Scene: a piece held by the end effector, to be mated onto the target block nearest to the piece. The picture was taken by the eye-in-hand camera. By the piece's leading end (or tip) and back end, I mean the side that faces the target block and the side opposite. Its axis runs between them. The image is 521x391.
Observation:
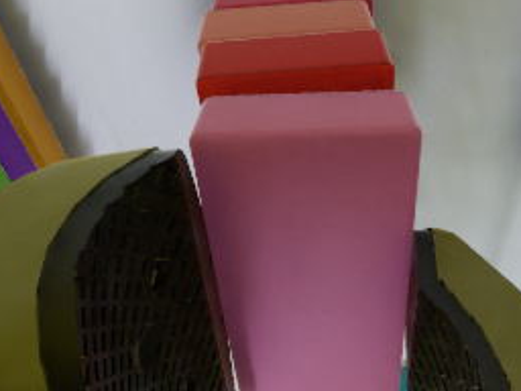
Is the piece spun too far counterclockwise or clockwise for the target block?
Clockwise
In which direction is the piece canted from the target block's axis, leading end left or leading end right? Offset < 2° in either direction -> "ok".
right
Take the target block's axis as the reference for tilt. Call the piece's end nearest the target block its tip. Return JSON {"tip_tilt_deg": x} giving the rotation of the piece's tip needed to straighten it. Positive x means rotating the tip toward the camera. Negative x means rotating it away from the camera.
{"tip_tilt_deg": 8}
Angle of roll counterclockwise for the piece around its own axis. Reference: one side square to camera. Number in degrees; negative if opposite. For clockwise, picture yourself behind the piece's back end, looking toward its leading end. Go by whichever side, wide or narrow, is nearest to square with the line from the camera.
1
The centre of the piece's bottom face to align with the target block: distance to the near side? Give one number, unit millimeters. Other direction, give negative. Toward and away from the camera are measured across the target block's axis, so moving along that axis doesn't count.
0.6
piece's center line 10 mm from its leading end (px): (315, 293)
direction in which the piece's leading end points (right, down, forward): [-0.05, -0.59, 0.81]
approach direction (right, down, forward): [-0.10, -0.70, 0.71]
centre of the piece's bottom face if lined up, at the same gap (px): (312, 250)
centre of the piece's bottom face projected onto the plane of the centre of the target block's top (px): (311, 221)
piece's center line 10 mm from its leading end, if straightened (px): (318, 299)
